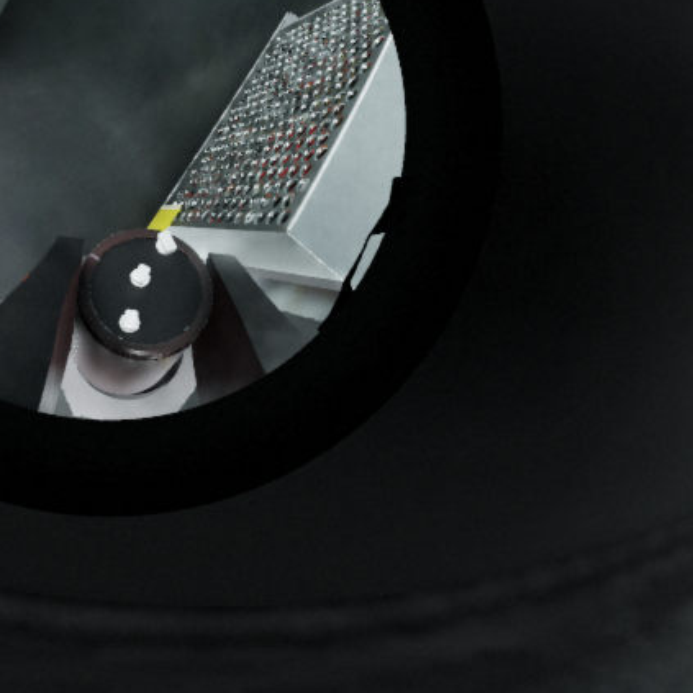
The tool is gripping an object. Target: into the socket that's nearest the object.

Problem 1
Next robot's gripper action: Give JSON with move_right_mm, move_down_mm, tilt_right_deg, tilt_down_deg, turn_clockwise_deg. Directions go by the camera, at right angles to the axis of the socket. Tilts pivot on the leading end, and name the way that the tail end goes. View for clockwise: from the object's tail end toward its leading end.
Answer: {"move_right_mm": 0.3, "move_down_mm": -0.2, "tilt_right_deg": -15, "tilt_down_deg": 17, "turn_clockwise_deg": 0}
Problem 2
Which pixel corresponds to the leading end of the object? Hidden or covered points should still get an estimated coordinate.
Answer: [122, 346]
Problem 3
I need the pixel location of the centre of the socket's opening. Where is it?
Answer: [127, 344]
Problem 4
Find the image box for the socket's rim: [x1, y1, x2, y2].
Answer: [71, 287, 184, 399]
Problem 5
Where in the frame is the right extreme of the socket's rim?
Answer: [184, 343]
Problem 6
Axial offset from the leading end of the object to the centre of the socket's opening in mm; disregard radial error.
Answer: Unclear when looking along the axis: roughly 0 to 15 mm. A side view would help.
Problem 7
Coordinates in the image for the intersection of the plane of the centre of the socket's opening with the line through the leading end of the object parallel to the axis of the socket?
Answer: [126, 344]
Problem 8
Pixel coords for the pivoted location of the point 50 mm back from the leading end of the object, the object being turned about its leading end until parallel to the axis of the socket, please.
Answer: [81, 362]
